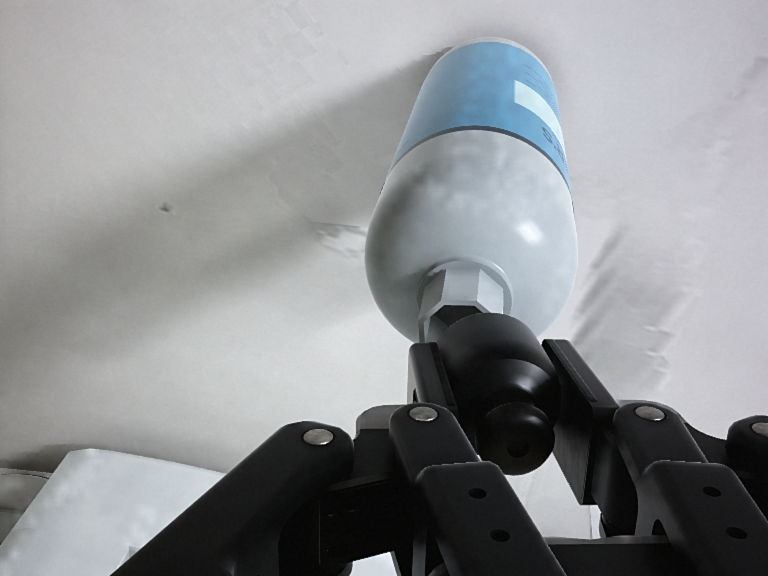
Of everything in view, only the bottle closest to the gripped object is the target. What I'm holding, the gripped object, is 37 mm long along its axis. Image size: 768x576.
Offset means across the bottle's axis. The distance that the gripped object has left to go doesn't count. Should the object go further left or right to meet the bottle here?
left

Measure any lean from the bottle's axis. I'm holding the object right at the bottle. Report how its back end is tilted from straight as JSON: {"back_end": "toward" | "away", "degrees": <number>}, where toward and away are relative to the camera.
{"back_end": "toward", "degrees": 11}

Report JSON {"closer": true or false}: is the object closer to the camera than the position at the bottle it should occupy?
{"closer": false}

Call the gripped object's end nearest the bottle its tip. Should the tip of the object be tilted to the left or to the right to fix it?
The tip should be tilted to the right.

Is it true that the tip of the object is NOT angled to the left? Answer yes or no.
no
